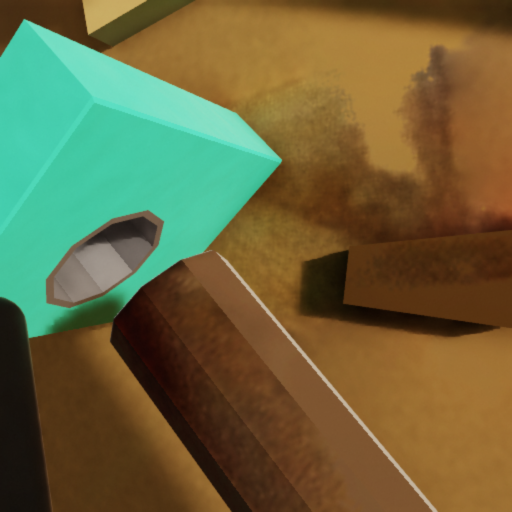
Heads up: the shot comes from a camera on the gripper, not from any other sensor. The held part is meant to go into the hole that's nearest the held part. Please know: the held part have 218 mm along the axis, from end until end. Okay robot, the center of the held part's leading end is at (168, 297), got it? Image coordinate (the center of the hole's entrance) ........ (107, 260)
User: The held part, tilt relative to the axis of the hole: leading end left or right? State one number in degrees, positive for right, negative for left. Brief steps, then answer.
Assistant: Leading end at (168, 297)
50 mm back along its center line: (294, 459)
If it were straight, that would be at (298, 456)
The difference has a component of 5.0 px left
At about 4.41 px/mm, that's 5.0 / 4.41 = 1.1 mm
Its tail end leans asin(1.1 / 50) = 1° that way, so its leading end points right
Final answer: 1

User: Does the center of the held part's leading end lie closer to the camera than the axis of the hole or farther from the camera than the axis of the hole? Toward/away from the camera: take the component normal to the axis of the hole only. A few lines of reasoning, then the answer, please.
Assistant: Leading end at (168, 297), hole at (107, 260)
Gap along the axis ≈ 28.2 mm
Pushed straight in, it lands at (105, 220)
Its miss has a component of 33.4 px closer to the camera
Scale that way ≈ 1.61 px/mm
Offset = 33.4 / 1.61 = 20.7 mm
Final answer: closer

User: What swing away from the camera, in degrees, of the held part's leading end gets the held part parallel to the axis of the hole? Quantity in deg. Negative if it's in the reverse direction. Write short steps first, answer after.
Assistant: If it were straight, the held part would be seen about 71° from end-on
It's seen about 70° from end-on
Its tail end leans 71 - 70 = 1° closer to the camera, so its leading end points farther from the camera
Final answer: -1
